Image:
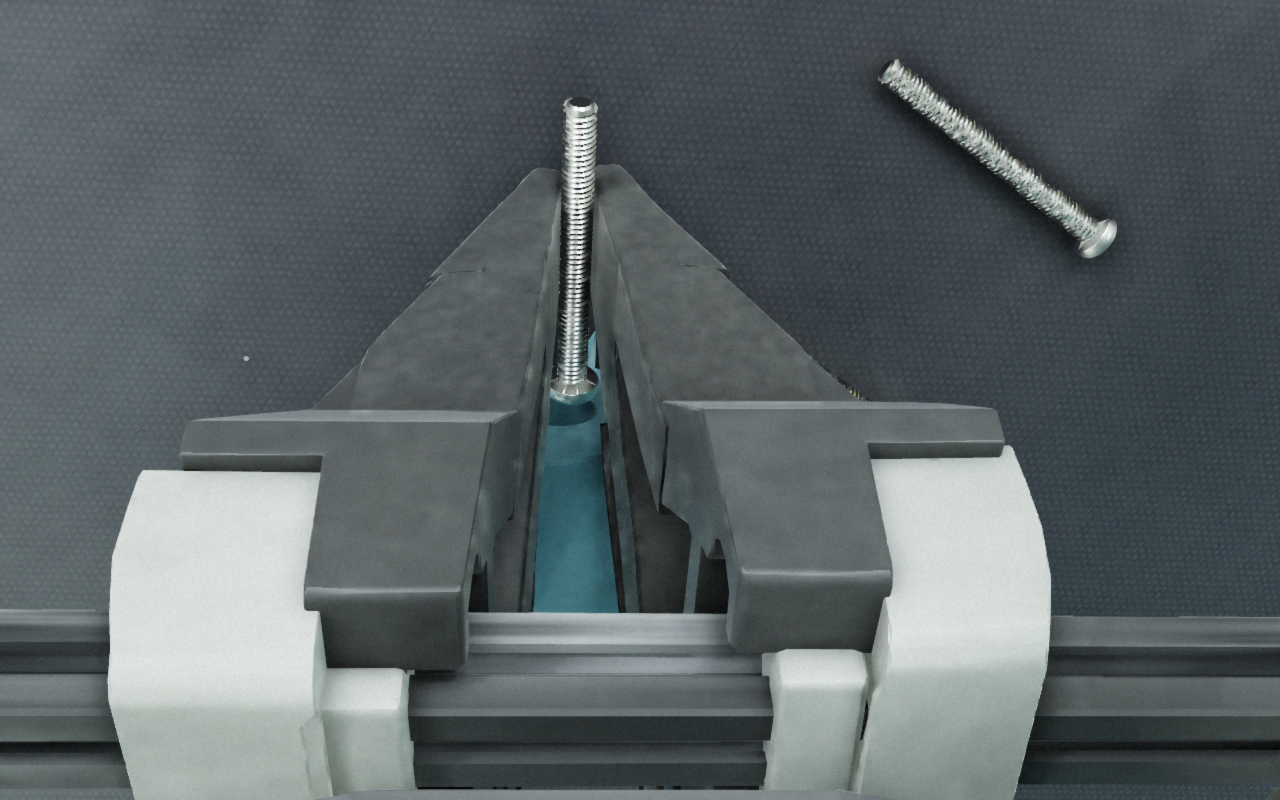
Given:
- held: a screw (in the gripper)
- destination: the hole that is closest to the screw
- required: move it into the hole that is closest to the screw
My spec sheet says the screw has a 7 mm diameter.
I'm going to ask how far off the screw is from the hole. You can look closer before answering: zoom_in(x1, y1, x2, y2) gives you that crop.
zoom_in(400, 130, 730, 460)
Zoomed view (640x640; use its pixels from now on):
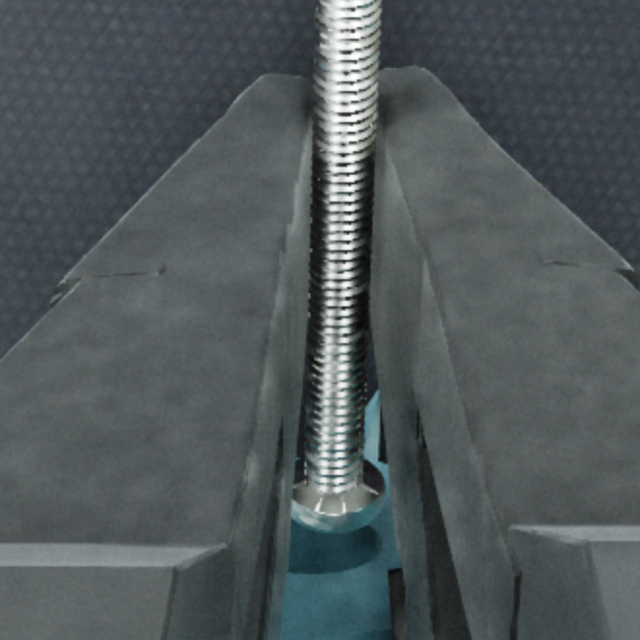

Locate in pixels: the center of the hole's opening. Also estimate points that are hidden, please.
(308, 541)

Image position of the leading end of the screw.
(332, 512)

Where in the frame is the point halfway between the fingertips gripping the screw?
(339, 206)

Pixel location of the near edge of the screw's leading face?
(331, 545)

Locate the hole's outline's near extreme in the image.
(307, 574)

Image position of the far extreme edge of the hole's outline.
(309, 511)

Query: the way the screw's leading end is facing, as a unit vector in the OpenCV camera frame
[-0.05, 0.78, 0.63]

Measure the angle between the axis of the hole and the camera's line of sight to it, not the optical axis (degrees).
64.9°

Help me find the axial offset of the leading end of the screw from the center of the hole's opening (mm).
2 mm

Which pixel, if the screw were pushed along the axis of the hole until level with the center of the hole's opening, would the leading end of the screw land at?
(331, 544)

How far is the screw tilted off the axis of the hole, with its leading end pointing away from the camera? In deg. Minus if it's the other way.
14.3

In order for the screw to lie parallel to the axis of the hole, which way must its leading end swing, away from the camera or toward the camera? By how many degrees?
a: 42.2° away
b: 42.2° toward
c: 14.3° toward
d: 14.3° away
c

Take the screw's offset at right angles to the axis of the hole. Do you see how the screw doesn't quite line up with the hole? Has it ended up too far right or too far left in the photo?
It's ended up too far right.

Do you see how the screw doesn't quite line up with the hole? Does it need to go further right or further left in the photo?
It needs to go further left.
